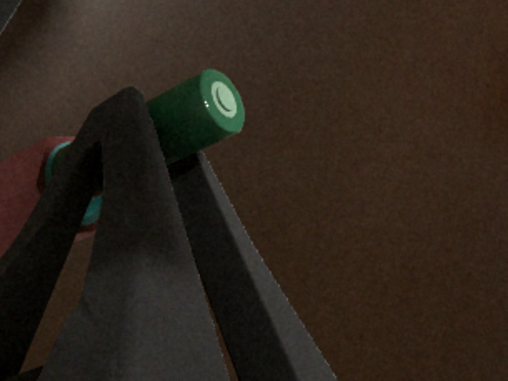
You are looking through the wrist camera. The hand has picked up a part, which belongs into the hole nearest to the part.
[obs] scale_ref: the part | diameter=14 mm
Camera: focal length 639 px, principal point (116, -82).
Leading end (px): (72, 175)
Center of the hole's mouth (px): (77, 182)
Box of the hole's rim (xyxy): [51, 149, 102, 217]
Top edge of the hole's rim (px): (64, 150)
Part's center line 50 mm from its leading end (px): (226, 97)
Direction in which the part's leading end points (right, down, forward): [-0.68, 0.53, 0.51]
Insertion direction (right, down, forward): [-0.67, 0.52, 0.53]
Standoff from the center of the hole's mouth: 2.1 mm
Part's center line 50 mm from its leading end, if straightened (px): (225, 100)
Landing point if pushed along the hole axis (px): (66, 178)
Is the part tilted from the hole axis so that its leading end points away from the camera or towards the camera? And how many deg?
Towards, 1°
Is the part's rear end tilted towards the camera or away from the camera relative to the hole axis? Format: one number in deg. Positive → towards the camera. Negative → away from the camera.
-1
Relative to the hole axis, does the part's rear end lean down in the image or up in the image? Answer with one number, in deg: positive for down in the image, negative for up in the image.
0
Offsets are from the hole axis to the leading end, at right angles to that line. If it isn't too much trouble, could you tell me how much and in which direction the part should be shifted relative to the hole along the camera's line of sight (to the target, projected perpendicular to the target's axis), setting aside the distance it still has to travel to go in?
2.8 mm away from the camera
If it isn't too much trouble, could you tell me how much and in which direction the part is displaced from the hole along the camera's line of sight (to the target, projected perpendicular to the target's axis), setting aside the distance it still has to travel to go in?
2.8 mm toward the camera
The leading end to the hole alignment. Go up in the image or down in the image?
Down
